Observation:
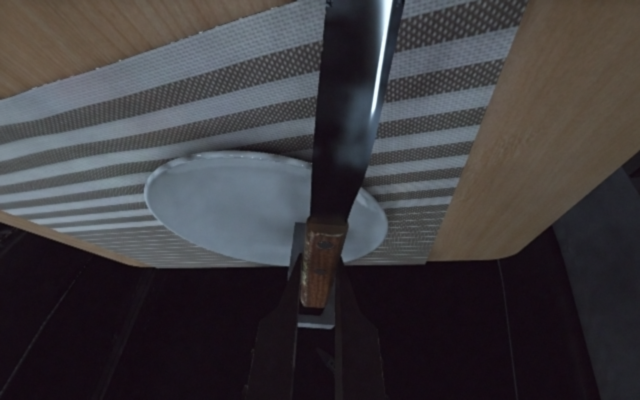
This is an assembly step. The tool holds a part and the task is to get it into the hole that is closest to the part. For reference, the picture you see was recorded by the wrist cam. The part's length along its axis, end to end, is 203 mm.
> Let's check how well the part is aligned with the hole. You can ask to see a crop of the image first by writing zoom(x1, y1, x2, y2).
zoom(270, 240, 370, 340)
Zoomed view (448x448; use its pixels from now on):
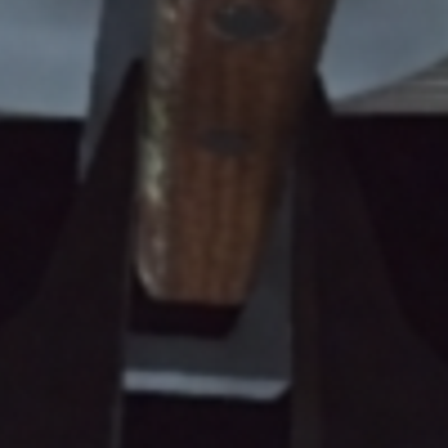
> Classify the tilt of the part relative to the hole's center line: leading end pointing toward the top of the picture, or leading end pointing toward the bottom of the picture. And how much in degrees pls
6° down
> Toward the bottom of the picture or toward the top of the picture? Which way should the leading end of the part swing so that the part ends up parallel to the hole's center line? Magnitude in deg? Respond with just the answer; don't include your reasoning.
6° up
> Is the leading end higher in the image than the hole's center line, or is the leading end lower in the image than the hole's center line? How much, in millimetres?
1 mm lower
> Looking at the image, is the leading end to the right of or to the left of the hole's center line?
right
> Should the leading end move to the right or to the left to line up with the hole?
left
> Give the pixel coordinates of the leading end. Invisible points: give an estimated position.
x=200, y=262
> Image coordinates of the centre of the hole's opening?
x=177, y=281
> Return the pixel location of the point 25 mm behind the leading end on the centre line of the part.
x=209, y=210
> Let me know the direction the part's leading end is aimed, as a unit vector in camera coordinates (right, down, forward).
[-0.07, 0.62, 0.78]
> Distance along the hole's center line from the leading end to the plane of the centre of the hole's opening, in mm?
Hard to tell from nearly end-on: roughly 11 to 32 mm. A side view would help.
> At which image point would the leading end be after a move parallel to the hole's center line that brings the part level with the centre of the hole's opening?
x=196, y=286
